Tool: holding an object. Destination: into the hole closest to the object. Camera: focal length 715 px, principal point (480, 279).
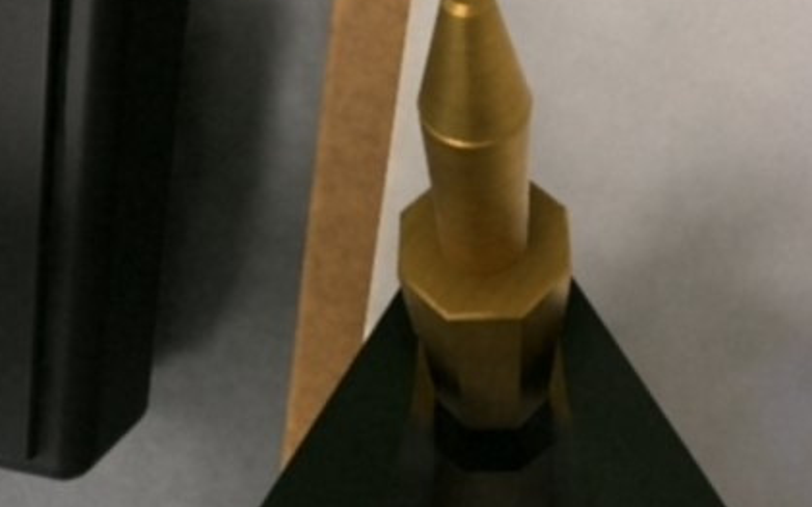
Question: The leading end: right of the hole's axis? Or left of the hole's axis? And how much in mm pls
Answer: right, 0.2 mm
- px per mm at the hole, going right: 9.6
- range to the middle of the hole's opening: 7.6 cm
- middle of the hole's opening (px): (491, 420)
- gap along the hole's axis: 4.0 mm

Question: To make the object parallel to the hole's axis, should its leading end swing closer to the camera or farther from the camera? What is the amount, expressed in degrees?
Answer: closer, 26.6°
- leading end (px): (492, 373)

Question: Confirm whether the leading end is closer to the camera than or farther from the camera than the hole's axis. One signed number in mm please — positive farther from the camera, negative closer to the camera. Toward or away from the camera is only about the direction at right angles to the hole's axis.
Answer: +2.9

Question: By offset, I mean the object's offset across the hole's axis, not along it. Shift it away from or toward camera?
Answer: Toward
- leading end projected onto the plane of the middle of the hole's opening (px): (493, 400)

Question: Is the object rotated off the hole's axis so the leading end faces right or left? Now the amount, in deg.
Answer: right, 0.8°
